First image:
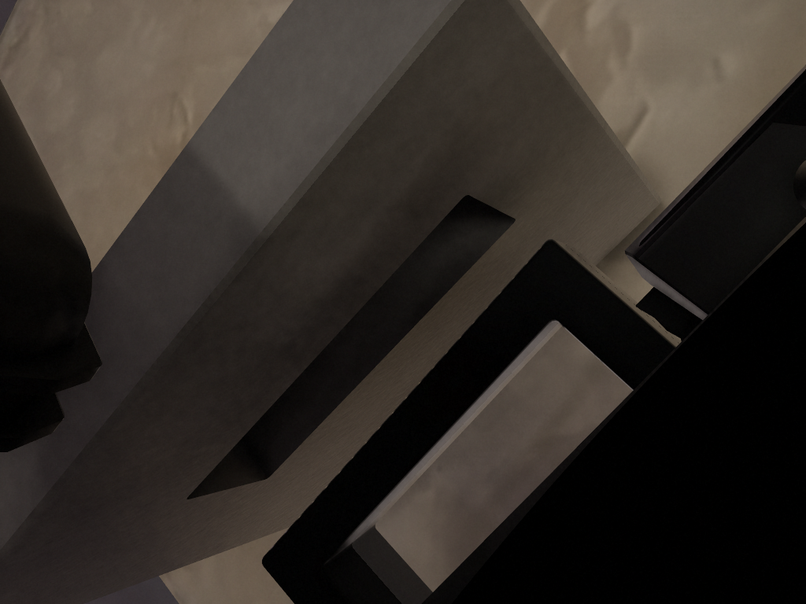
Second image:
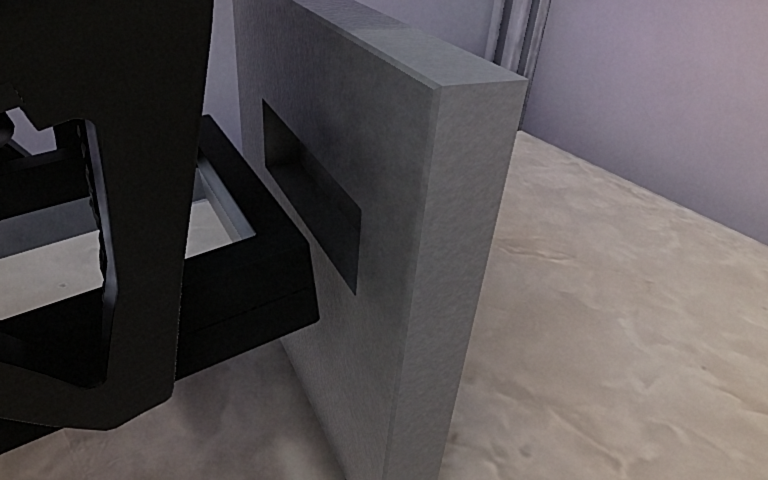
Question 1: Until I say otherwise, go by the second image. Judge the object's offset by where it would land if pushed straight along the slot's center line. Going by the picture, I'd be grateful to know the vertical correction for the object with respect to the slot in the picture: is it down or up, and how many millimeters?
Up, 3.3 mm

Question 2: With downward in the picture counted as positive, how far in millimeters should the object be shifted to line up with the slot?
-3.3 mm

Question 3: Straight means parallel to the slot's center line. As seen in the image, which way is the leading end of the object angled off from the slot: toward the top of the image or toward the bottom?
top

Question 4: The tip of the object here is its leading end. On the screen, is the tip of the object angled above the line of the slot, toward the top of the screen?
Yes

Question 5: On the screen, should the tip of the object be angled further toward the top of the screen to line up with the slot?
No

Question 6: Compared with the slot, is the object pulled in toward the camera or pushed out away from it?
Pulled in

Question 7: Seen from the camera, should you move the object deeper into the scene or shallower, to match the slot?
Deeper
